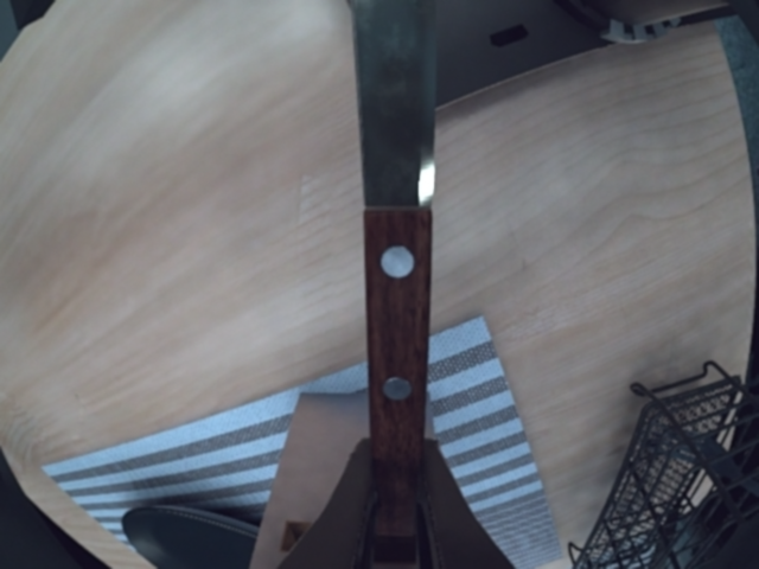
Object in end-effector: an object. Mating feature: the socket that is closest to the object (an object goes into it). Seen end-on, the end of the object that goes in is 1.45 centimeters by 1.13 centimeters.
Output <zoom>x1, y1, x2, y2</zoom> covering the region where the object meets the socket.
<zoom>310, 399, 480, 569</zoom>
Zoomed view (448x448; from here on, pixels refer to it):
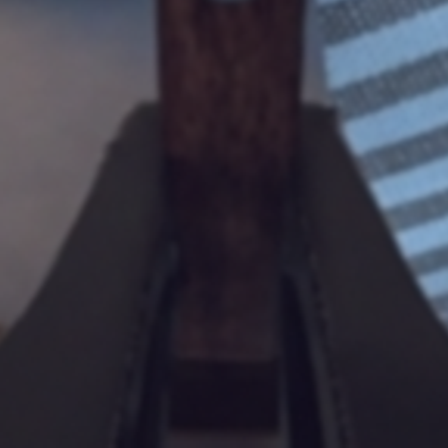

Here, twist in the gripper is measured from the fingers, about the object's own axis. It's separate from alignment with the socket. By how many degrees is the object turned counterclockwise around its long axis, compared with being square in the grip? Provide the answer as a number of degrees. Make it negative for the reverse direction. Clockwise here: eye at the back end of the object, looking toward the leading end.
-2.5

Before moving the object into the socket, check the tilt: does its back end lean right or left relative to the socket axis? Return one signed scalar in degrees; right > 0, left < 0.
1.0

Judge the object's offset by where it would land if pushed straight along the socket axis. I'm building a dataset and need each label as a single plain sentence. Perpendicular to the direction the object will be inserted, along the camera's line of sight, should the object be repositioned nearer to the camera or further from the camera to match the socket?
It should be repositioned nearer to the camera.

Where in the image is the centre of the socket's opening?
(227, 373)

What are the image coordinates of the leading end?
(226, 328)

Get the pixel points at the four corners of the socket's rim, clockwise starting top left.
(151, 320), (304, 317), (311, 428), (144, 430)

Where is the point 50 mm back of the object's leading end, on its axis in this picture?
(231, 47)

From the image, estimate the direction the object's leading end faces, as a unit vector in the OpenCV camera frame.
[0.02, 0.92, 0.40]

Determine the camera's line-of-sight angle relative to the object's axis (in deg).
30.2 degrees

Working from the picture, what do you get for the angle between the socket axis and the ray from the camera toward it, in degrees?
27.8 degrees

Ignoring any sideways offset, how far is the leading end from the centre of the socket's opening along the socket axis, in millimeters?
7 mm

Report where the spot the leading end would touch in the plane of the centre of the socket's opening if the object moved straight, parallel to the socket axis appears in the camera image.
(226, 356)

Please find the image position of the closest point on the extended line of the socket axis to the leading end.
(227, 347)
